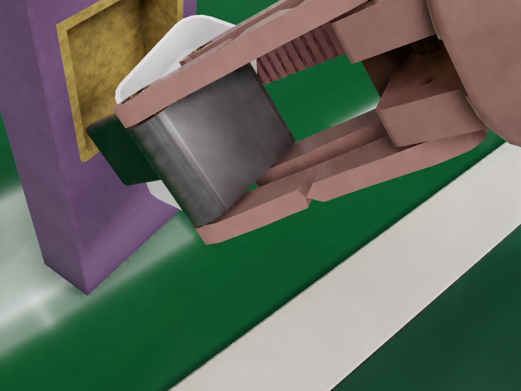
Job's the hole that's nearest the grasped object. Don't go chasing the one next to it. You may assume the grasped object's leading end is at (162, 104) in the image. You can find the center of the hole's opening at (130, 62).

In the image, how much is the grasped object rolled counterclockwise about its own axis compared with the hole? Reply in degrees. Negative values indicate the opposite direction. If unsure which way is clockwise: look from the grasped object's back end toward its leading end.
10

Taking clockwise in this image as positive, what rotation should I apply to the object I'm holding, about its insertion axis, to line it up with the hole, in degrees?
+10°

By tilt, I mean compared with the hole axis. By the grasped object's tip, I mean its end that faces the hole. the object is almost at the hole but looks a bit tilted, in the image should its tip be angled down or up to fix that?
its tip should be angled up.

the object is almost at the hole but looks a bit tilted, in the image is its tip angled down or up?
its tip is angled down.

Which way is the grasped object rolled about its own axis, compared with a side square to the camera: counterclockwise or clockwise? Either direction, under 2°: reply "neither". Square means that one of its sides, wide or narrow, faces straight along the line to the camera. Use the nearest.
Clockwise

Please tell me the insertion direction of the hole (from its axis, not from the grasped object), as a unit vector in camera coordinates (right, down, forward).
[-0.82, -0.49, 0.30]

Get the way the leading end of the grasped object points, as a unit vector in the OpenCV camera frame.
[-0.87, -0.39, 0.31]

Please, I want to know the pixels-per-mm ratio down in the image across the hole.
3.0

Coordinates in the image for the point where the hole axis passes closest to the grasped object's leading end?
(171, 86)

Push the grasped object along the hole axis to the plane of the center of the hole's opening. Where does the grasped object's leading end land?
(122, 81)
